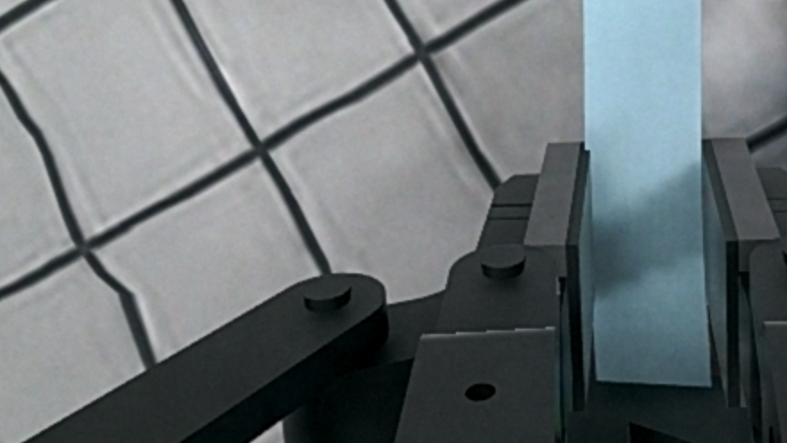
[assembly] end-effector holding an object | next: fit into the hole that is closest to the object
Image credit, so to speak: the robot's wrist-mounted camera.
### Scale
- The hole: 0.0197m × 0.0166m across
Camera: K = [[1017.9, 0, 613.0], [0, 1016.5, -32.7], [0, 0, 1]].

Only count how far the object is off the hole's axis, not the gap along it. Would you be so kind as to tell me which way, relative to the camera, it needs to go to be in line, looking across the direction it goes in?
Away from the camera

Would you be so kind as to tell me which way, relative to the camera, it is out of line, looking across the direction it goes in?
Toward the camera

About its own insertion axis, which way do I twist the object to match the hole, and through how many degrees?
Counterclockwise, through 6 degrees.

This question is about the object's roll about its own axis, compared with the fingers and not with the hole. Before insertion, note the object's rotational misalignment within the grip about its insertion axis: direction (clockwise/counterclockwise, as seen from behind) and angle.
Clockwise, 7°

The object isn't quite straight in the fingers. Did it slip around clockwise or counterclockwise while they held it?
It slipped around clockwise, 7 degrees.
